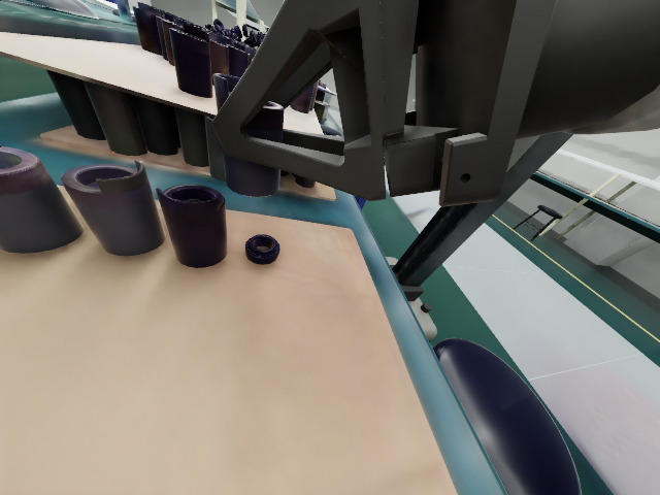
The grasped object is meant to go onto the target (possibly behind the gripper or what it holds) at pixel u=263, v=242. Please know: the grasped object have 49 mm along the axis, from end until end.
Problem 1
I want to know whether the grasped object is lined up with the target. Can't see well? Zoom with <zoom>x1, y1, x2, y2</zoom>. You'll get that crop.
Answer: <zoom>170, 70, 390, 290</zoom>
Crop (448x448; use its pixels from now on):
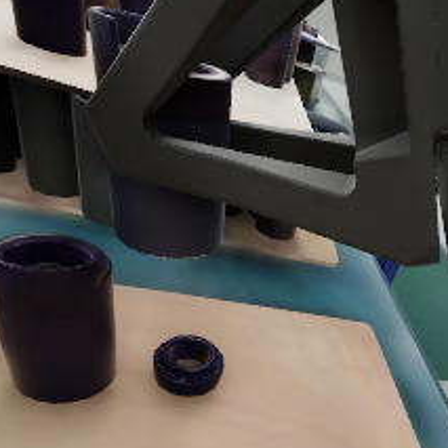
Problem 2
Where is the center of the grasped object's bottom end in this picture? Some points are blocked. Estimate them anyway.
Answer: (171,235)
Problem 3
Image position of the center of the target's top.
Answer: (190,352)
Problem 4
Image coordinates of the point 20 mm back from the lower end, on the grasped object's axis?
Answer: (169,165)
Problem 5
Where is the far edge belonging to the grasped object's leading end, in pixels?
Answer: (174,214)
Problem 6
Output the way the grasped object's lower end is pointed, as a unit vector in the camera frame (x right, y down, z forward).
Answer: [-0.22, 0.74, 0.63]
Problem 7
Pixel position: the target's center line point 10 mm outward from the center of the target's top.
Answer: (193,331)
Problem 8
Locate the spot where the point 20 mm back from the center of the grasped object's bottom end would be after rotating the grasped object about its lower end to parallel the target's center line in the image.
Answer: (175,167)
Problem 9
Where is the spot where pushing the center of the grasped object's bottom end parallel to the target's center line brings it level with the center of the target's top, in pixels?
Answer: (165,337)
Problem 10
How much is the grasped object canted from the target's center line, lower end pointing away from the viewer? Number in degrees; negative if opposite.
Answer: -2
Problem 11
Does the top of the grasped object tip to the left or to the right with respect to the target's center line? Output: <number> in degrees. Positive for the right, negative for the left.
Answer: -4
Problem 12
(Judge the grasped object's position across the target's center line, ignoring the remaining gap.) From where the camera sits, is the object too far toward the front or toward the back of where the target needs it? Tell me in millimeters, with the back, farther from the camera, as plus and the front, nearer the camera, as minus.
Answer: +6.9 mm
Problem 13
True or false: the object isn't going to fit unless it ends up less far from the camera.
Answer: True
